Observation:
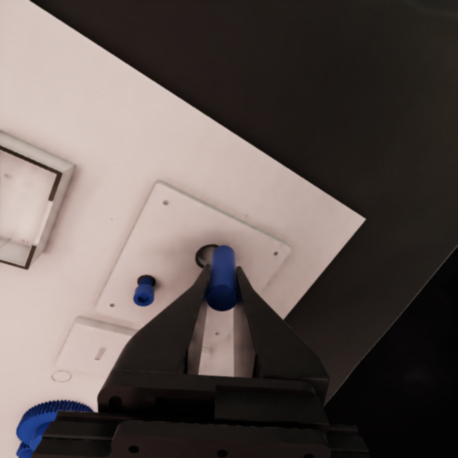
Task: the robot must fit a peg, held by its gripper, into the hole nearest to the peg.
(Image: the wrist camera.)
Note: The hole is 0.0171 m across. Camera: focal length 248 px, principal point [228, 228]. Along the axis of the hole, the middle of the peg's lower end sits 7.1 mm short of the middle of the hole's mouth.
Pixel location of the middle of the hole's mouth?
[210, 257]
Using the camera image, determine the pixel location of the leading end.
[223, 255]
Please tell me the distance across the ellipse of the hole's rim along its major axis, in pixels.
24 px
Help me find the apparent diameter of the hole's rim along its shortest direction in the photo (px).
20 px
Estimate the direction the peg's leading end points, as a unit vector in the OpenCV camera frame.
[-0.01, -0.34, 0.94]
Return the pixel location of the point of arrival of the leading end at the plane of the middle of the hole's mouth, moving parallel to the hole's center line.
[221, 250]
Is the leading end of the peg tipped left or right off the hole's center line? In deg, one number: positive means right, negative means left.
9
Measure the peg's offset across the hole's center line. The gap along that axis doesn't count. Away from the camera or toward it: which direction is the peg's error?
Toward the camera.
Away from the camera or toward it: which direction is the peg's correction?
Away from the camera.
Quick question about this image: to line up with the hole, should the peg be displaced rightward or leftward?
It should be displaced leftward.
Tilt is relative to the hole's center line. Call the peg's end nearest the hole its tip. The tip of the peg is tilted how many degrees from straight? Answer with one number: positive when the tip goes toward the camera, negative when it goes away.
-9°
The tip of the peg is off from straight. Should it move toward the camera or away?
toward
